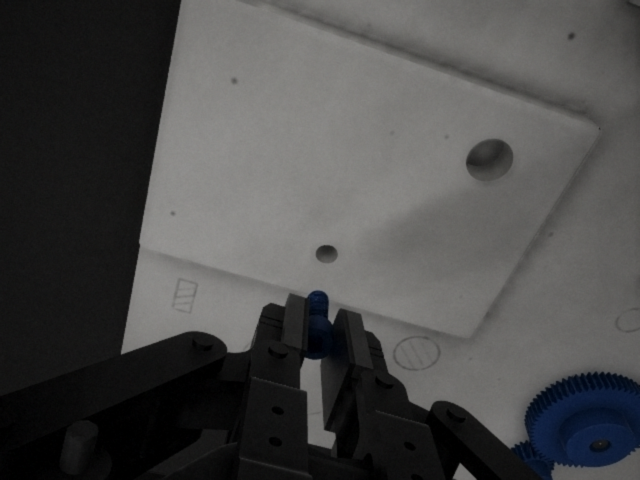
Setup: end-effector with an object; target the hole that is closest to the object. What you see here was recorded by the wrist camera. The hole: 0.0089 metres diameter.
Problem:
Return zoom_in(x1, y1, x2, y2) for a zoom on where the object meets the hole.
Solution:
zoom_in(230, 180, 420, 370)
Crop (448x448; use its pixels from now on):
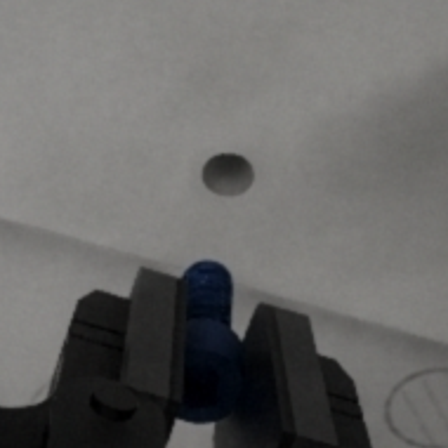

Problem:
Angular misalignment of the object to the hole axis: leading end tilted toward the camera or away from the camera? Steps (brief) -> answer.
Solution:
If it were straight, the object would be seen about 38° from end-on
It's seen about 30° from end-on
Its tail end leans 38 - 30 = 8° toward the camera, so its leading end points away from the camera
Answer: Away

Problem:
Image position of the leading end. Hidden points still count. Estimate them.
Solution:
[207, 282]

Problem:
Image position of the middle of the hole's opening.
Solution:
[228, 175]

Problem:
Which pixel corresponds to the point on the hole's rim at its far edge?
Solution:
[226, 197]

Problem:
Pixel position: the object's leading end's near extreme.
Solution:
[208, 259]

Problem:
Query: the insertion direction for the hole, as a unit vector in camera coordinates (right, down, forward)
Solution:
[0.04, -0.53, 0.85]

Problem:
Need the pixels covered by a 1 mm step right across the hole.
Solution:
5.7

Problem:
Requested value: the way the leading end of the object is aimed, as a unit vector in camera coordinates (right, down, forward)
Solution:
[0.04, -0.41, 0.91]

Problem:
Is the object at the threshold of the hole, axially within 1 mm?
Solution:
No

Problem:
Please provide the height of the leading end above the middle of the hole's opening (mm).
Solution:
31.0 mm

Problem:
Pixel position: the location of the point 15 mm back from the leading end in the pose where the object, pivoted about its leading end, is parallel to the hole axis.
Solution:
[203, 347]

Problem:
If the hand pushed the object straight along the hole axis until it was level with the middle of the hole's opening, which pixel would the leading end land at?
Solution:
[214, 171]
